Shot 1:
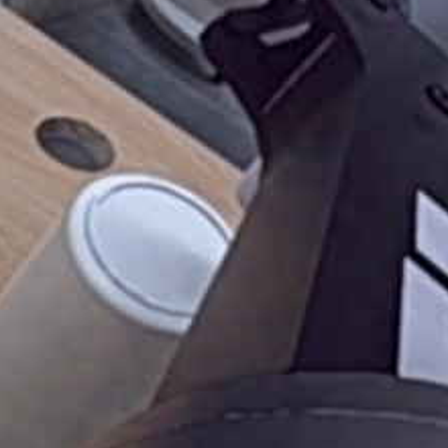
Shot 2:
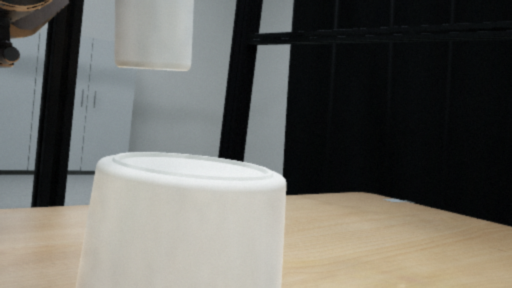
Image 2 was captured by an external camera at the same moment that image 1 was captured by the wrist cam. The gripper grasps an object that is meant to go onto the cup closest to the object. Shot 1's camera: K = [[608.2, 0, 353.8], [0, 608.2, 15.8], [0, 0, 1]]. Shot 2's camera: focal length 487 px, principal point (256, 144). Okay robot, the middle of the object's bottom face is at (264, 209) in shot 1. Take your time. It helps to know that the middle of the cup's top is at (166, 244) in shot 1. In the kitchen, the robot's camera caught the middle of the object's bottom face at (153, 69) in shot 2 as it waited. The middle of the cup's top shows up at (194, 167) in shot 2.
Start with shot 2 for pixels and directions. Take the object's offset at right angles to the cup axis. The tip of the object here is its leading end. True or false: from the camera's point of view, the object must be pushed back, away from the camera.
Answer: True
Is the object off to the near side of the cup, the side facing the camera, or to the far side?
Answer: near
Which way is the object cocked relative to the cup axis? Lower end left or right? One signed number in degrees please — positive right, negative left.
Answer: +4
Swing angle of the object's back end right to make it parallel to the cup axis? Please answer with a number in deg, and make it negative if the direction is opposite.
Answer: +4
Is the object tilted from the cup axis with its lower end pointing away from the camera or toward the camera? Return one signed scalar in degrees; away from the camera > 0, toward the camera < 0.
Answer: +4
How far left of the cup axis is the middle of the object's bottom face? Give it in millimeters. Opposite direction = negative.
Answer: +17.0
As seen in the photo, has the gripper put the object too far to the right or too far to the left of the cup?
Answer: It has put it too far to the left.
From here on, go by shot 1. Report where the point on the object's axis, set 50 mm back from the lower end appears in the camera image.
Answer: (370, 95)
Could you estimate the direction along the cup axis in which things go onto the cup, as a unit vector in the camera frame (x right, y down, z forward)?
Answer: [-0.59, 0.79, 0.19]
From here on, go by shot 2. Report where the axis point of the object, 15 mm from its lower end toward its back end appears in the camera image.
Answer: (154, 21)
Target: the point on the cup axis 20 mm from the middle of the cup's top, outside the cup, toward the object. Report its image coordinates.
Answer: (200, 110)
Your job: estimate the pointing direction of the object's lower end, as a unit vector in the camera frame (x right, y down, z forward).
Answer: [-0.06, 0.99, 0.14]
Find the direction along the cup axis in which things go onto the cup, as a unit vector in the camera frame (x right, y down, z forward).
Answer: [-0.11, 0.99, 0.07]
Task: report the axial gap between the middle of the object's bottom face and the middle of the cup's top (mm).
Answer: 31.8 mm
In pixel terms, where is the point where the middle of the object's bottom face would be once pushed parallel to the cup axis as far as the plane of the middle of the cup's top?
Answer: (143, 165)
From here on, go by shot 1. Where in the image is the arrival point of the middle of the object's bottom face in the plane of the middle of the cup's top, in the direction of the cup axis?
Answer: (209, 281)
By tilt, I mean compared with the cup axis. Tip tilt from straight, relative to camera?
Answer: 2° toward the camera.
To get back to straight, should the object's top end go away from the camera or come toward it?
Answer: Toward
